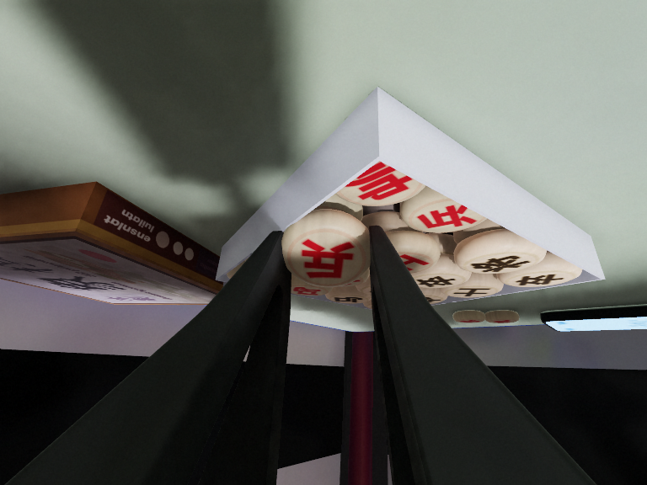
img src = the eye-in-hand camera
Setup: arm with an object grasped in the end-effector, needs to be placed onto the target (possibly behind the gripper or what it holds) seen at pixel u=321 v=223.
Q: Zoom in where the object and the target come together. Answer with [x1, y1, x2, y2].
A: [250, 110, 420, 280]
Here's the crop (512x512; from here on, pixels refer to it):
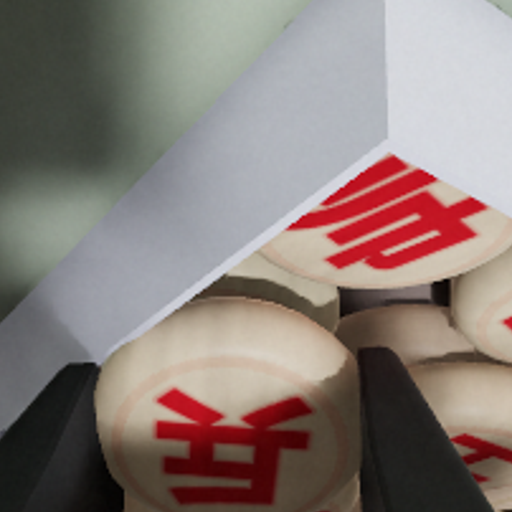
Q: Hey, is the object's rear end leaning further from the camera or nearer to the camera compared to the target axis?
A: Nearer
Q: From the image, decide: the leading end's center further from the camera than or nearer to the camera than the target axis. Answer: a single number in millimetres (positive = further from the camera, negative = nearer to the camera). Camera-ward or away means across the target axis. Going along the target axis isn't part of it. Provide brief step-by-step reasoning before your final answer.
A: Leading end at x=233, y=395, target at x=214, y=341
Gap along the axis ≈ 8.1 mm
Pushed straight on, it lands at x=237, y=323
Its miss has a component of 19.6 px nearer to the camera
Scale that way ≈ 4.34 px/mm
Offset = 19.6 / 4.34 = 4.5 mm
Answer: -4.5
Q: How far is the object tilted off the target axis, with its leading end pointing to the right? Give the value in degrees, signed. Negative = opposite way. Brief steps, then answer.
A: Leading end at x=233, y=395
10 mm back along its center line: x=228, y=466
If it were straight, that would be at x=228, y=491
The difference has a component of 1.9 px to the left
At about 10.76 px/mm, that's 1.9 / 10.76 = 0.2 mm
Its rear end leans asin(0.2 / 10) = 1° that way, so its leading end points to the right
Answer: 1
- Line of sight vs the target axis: 63 degrees
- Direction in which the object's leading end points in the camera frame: [0.06, -0.65, 0.76]
